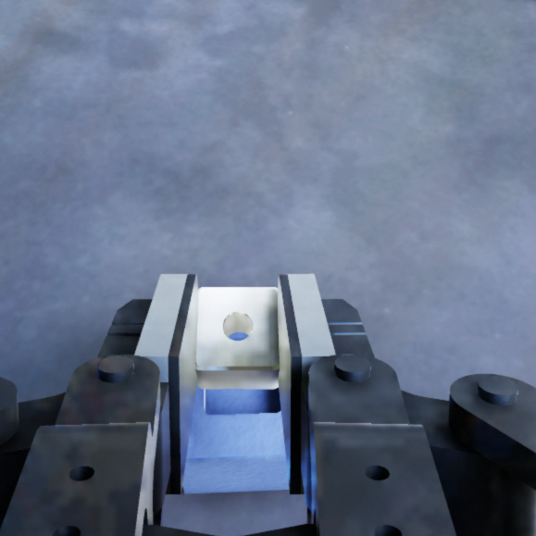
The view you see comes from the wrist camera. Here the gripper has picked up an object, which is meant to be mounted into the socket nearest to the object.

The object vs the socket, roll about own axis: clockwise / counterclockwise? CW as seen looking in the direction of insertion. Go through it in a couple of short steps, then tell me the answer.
Across its bottom, its midline runs from (198, 348) to (279, 348)
Matched to the socket, that would run from (198, 350) to (279, 347)
So it's rolled about 2° clockwise
Answer: Clockwise
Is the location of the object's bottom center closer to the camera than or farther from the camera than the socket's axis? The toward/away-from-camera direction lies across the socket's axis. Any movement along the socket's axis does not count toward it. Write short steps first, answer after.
Bottom at (238, 348), socket at (242, 374)
Gap along the axis ≈ 23.2 mm
Pushed straight in, it lands at (240, 387)
Its miss has a component of 12.9 px closer to the camera
Scale that way ≈ 4.4 px/mm
Offset = 12.9 / 4.4 = 2.9 mm
Answer: Closer
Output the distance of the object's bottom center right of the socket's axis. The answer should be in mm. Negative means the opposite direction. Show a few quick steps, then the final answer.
Bottom at (238, 348), socket at (242, 374)
Gap along the axis ≈ 23.2 mm
Pushed straight in, it lands at (240, 387)
Its miss has a component of 2.2 px left
Scale that way ≈ 4.42 px/mm
Offset = 2.2 / 4.42 = 0.5 mm
Answer: -0.5
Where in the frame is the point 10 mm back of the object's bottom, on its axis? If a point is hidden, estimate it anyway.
(238, 330)
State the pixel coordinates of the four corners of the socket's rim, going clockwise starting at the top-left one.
(204, 339), (278, 336), (282, 412), (204, 415)
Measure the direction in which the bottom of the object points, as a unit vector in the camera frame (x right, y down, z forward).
[0.00, 0.60, 0.80]
